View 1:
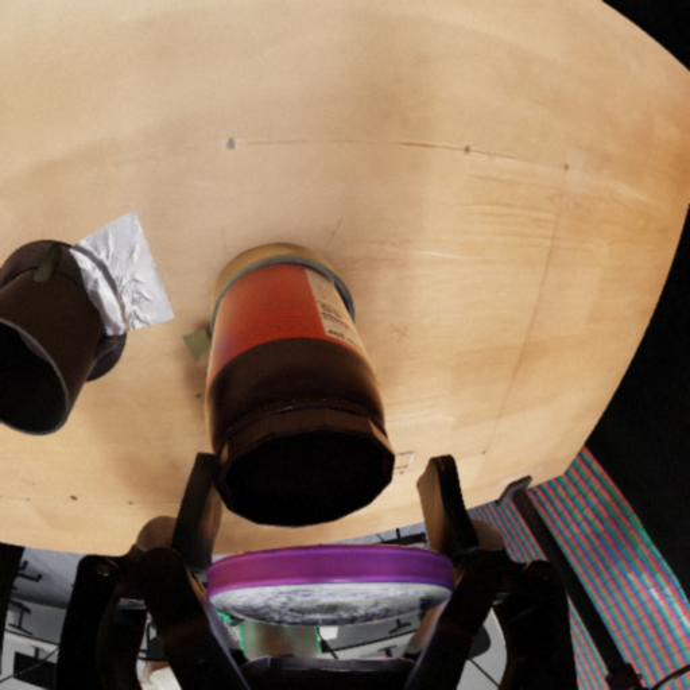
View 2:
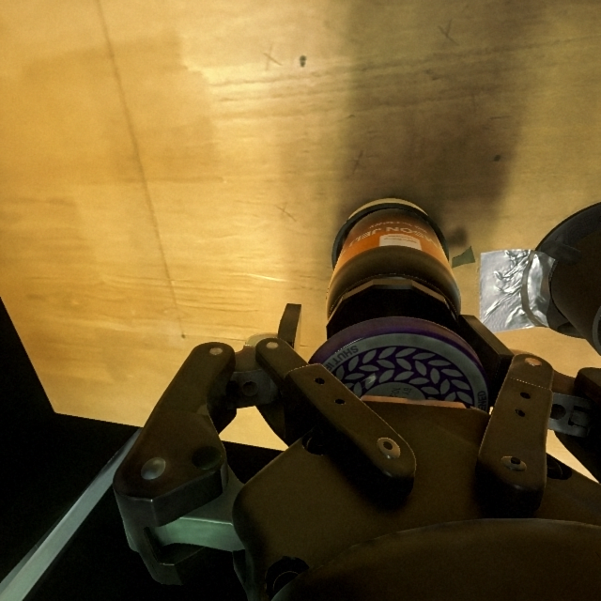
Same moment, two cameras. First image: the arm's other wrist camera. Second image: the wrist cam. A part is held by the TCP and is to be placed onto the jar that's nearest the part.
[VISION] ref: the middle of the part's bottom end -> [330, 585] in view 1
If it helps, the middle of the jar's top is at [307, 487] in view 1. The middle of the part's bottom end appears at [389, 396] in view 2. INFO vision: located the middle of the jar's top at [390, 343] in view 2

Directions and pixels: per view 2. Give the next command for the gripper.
Swing the part's rear end 9° left, pivoting on its leading end. Move the part 0.7 mm right. Then slide it straight on.
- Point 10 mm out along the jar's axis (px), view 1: [312, 512]
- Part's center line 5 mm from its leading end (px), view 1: [331, 601]
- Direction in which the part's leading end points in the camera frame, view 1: [-0.06, -0.60, 0.80]
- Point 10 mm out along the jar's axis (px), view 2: [391, 356]
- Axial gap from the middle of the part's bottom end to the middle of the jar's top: 35.0 mm
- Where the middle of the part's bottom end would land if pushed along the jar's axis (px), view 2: [389, 344]
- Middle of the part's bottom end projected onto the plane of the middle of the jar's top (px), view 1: [309, 485]
